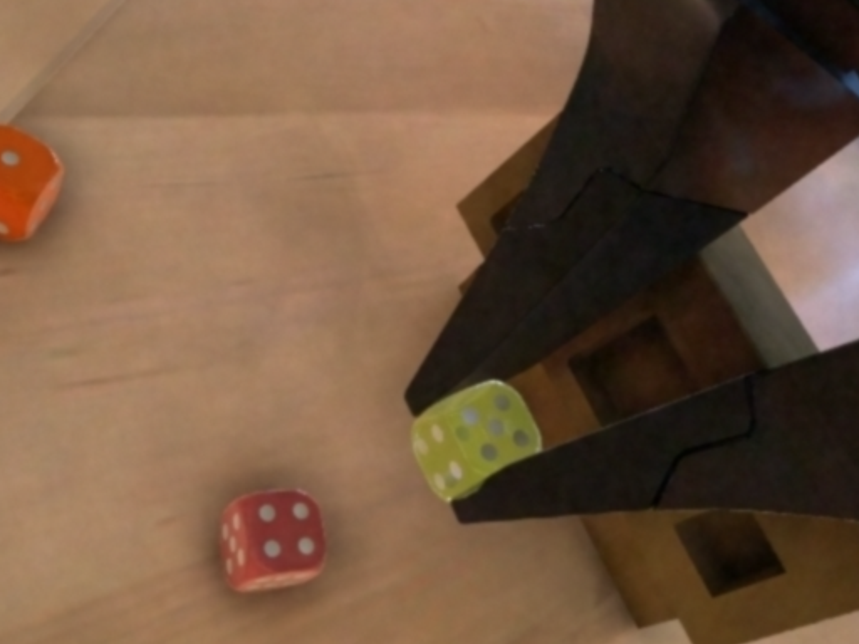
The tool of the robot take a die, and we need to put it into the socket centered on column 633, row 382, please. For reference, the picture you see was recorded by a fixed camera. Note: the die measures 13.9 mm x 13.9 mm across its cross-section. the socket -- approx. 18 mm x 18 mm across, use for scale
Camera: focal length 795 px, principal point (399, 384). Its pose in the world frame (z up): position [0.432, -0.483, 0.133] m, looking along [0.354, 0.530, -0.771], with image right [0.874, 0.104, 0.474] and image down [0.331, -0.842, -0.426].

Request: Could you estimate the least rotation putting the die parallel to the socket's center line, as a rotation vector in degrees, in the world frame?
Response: [-13, 18, 0]

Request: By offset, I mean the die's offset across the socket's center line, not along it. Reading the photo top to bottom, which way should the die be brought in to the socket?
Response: Toward the top

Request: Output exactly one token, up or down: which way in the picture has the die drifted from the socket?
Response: down

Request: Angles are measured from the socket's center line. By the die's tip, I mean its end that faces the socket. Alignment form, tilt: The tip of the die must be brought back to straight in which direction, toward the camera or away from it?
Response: The tip must be brought back 21.3° away from the camera.

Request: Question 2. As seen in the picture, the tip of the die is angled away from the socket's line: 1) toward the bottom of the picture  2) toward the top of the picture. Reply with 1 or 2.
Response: 2

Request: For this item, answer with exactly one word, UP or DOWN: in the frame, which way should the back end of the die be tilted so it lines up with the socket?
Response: UP

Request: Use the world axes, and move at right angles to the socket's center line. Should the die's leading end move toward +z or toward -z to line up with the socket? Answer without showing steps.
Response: +z

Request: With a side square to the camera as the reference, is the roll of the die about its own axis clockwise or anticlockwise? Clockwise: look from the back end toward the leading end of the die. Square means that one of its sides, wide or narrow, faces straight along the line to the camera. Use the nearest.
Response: Anticlockwise

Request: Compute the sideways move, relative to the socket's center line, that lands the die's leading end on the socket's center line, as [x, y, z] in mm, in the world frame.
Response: [3.1, 0.5, 12.3]

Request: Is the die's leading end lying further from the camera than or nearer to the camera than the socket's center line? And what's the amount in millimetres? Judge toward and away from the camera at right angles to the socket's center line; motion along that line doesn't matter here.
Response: Further, 13 mm

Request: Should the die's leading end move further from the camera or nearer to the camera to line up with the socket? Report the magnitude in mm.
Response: Nearer, 13 mm

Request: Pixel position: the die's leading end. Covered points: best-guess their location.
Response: (510, 427)

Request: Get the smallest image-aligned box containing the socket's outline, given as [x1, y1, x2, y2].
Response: [565, 306, 709, 453]

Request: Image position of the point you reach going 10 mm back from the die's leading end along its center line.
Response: (459, 449)

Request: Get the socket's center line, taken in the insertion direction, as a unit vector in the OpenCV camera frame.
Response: [0.64, -0.13, 0.75]

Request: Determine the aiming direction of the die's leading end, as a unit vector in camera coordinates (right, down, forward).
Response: [0.83, -0.29, 0.47]

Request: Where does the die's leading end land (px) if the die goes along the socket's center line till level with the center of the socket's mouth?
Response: (570, 408)

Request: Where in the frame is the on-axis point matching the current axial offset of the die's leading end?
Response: (577, 398)
